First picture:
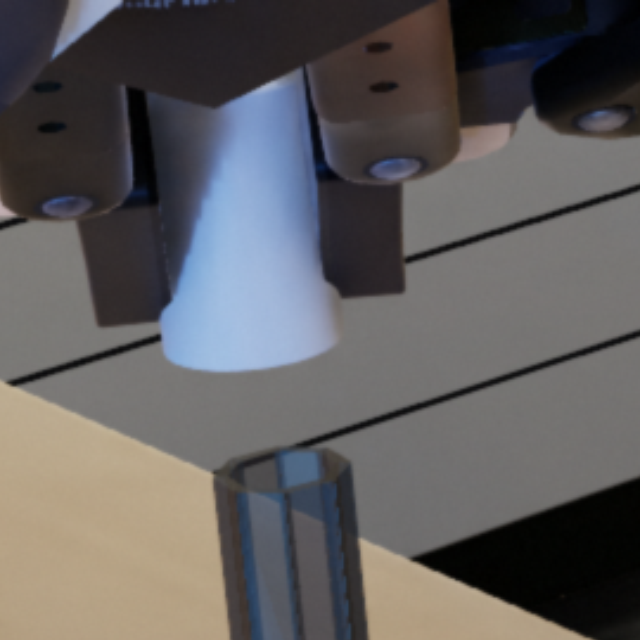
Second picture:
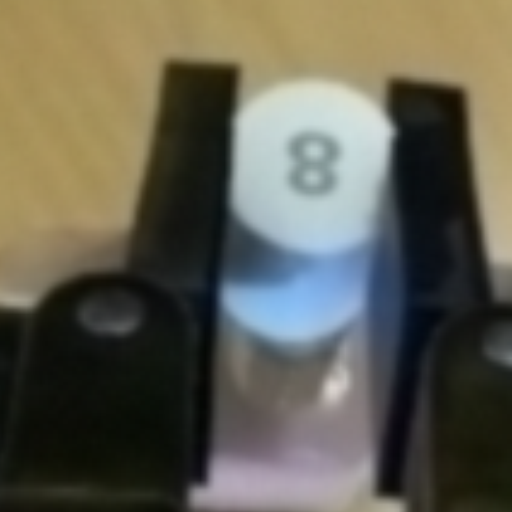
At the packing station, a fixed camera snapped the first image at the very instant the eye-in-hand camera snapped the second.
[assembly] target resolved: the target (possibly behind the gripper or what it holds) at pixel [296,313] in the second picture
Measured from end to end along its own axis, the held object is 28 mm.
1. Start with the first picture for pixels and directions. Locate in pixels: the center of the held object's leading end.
(254, 342)
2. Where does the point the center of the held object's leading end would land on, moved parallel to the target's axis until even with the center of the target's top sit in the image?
(267, 463)
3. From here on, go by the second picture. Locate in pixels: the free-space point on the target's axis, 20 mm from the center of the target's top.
(309, 261)
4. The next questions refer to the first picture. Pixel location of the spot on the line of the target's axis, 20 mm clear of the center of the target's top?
(261, 275)
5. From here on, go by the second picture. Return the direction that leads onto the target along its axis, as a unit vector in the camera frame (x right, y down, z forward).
[-0.11, 0.31, 0.95]
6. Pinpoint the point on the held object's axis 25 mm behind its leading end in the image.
(310, 174)
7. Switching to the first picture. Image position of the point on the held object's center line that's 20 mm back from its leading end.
(231, 144)
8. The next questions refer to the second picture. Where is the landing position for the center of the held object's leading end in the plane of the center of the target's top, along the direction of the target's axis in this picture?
(285, 293)
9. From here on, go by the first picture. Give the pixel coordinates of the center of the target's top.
(282, 469)
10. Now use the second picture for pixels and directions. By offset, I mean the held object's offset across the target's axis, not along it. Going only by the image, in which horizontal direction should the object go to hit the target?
Rightward
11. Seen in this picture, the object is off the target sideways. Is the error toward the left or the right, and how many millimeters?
Toward the left, 2 mm
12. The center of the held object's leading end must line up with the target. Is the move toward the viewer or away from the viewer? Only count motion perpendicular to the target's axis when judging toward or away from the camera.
toward
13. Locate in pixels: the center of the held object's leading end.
(293, 261)
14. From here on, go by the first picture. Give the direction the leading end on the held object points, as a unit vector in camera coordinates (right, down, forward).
[0.11, 0.94, 0.32]
